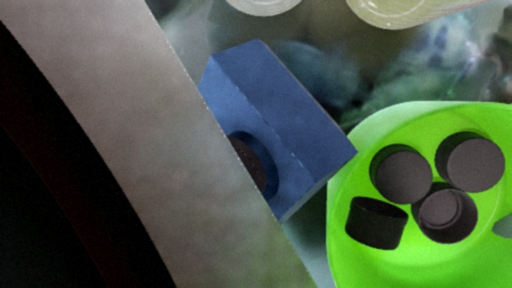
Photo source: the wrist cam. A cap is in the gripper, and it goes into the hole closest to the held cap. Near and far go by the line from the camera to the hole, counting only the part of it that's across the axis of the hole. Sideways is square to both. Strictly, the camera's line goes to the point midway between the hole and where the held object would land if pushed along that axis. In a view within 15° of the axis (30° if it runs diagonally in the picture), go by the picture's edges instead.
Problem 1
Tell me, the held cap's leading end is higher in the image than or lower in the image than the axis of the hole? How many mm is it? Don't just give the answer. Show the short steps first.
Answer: Leading end at (232, 167), hole at (250, 166)
Gap along the axis ≈ 8.7 mm
Pushed straight in, it lands at (247, 159)
Its miss has a component of 7.6 px toward the top of the picture
Scale that way ≈ 2.25 px/mm
Offset = 7.6 / 2.25 = 3.4 mm
Final answer: higher, 3.4 mm
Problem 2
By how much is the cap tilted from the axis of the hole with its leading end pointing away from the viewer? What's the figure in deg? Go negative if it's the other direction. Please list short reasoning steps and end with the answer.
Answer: Leading end at (232, 167)
10 mm back along its center line: (219, 180)
If it were straight, that would be at (215, 178)
The difference has a component of 1.9 px toward the viewer
At about 1.2 px/mm, that's 1.9 / 1.2 = 1.6 mm
Its rear end leans asin(1.6 / 10) = 9° that way, so its leading end points away from the viewer
Final answer: 9
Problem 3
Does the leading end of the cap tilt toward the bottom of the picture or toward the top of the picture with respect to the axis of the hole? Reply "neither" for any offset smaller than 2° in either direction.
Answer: up
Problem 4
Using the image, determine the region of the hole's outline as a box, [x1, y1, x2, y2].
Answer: [224, 130, 279, 200]
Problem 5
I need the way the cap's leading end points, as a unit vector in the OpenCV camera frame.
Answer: [0.50, -0.50, 0.71]
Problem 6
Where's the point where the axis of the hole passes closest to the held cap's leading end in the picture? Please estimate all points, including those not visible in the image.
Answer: (236, 174)
